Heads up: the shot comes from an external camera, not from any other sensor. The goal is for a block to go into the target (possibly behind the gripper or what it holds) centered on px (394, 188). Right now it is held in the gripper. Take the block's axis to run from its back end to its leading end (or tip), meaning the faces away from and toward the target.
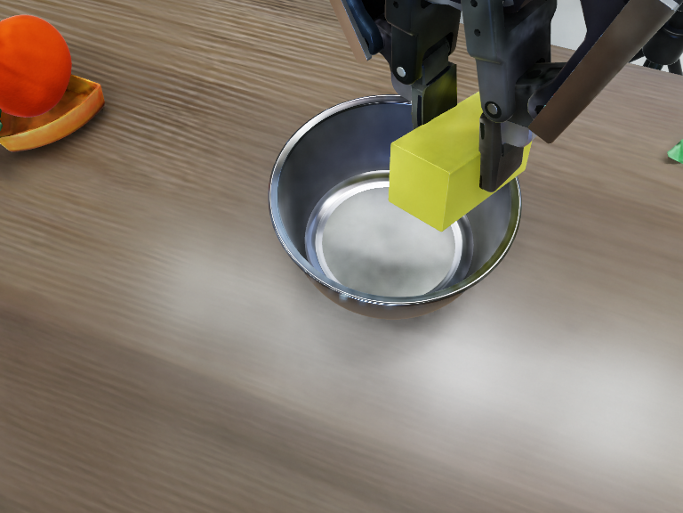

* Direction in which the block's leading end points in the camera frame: [0.02, 0.72, 0.69]
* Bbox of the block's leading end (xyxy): [387, 145, 525, 234]
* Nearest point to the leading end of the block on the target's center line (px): [396, 168]
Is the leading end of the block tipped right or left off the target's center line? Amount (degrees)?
Right, 4°
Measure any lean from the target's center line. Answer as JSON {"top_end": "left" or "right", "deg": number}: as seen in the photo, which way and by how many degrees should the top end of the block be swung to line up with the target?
{"top_end": "right", "deg": 4}
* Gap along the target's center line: 15.5 mm
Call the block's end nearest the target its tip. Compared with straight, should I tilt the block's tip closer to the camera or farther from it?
Farther from the camera.
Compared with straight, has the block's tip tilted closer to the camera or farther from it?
Closer to the camera.
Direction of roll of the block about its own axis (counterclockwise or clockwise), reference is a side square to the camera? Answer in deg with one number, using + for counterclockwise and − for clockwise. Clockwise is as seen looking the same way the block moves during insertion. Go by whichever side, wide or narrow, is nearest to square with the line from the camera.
-32
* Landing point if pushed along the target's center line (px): [452, 206]
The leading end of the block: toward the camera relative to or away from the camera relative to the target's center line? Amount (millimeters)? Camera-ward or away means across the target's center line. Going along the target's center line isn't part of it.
Toward, 4.2 mm
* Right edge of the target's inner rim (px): [517, 209]
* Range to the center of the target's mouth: 27.6 cm
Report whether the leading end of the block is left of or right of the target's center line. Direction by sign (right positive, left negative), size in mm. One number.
27.9
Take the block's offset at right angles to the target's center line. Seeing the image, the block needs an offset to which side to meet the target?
The left
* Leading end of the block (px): [458, 186]
